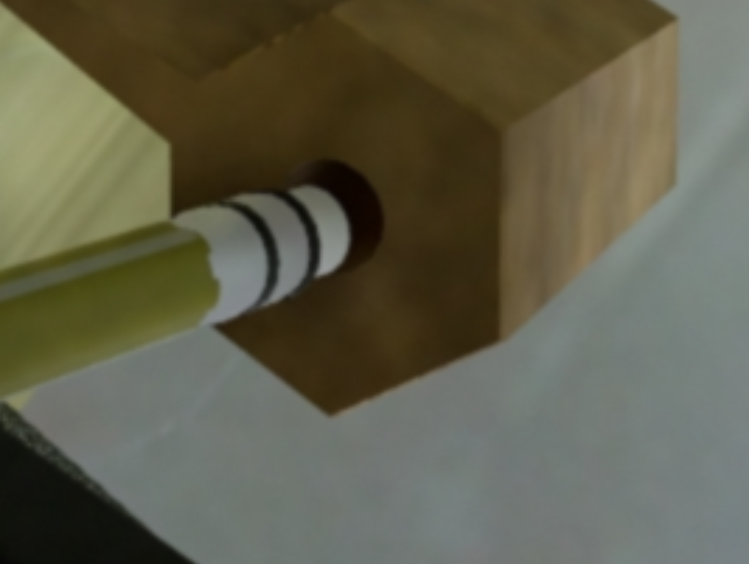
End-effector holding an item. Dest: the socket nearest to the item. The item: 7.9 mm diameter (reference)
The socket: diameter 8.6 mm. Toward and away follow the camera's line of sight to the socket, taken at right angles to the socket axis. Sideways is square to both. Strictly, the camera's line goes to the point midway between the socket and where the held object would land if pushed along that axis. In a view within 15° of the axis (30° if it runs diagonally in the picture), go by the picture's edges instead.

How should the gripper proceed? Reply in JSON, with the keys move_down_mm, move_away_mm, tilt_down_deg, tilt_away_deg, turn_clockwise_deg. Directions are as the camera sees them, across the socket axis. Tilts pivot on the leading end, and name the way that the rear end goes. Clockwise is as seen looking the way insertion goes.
{"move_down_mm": -0.3, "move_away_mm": -1.1, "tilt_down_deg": 8, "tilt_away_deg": -9, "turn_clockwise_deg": 0}
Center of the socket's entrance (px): (329, 216)
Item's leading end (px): (317, 228)
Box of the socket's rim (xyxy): [276, 159, 383, 273]
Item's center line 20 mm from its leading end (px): (148, 284)
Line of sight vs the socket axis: 27°
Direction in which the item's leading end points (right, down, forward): [0.61, -0.05, 0.79]
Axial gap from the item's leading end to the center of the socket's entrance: 0.7 mm
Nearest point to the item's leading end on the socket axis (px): (325, 218)
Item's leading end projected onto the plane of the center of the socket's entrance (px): (320, 226)
